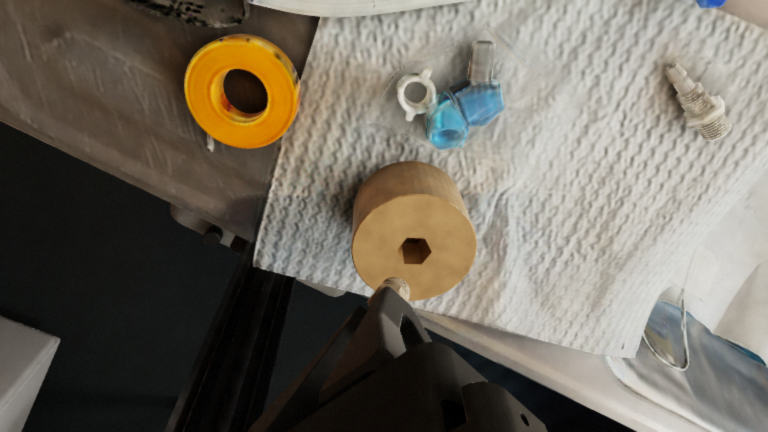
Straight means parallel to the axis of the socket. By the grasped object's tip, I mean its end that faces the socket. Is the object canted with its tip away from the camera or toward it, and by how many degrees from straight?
Tip away from the camera, 18°
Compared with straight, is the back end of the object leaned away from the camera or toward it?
Toward the camera
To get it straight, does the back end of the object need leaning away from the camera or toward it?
Away from the camera
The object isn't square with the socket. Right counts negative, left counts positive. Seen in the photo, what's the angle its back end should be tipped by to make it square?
-13°
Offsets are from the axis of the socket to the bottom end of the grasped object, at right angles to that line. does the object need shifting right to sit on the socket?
yes
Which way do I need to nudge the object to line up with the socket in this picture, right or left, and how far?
Right, 11 mm
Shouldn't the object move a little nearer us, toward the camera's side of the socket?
No
